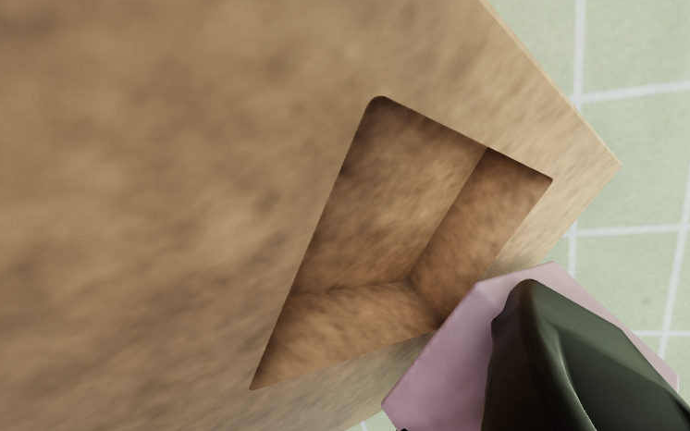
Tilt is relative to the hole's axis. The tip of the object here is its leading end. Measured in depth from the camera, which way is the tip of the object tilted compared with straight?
Toward the camera
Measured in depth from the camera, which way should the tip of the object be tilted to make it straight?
Away from the camera
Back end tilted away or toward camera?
away
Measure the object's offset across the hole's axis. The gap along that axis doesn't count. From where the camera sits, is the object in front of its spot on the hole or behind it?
behind
